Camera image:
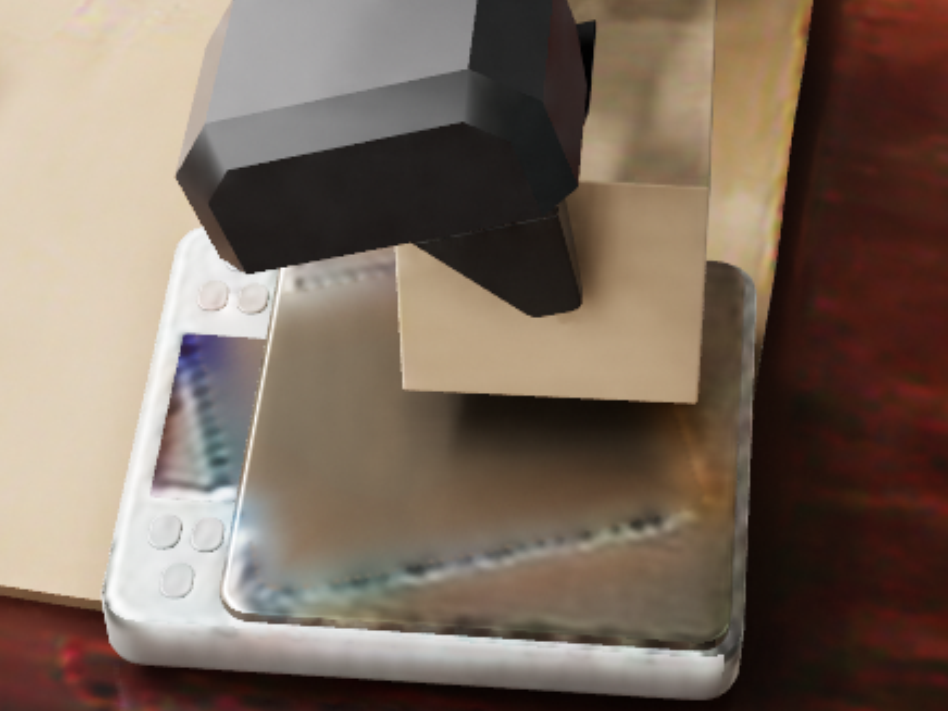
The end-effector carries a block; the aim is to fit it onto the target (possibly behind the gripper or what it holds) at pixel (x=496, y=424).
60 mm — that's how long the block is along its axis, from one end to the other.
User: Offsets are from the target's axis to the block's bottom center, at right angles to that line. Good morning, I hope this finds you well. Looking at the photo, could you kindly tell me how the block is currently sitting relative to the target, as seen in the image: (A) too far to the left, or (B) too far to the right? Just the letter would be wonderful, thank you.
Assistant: B

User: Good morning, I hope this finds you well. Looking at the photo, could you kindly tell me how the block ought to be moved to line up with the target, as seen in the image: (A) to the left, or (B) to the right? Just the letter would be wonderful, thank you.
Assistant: A

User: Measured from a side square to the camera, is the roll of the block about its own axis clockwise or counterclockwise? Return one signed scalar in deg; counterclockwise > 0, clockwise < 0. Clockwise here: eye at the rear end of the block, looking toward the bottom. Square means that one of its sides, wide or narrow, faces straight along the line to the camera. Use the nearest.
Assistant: -3

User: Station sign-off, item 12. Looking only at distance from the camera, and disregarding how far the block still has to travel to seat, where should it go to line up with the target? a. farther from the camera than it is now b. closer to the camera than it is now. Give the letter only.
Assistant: b

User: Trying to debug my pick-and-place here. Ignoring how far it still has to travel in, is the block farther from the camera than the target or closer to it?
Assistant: Farther

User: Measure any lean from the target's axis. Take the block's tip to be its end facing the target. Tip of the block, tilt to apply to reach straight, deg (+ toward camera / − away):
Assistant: -4°

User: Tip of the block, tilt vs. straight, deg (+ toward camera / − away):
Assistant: 4°

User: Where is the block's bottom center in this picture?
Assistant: [559, 294]

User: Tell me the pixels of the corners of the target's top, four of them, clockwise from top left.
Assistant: [284, 225], [747, 259], [731, 644], [212, 610]

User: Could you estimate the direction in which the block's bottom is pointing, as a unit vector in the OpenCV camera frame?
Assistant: [-0.07, 0.69, 0.72]

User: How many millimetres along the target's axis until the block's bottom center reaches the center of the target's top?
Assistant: 10 mm
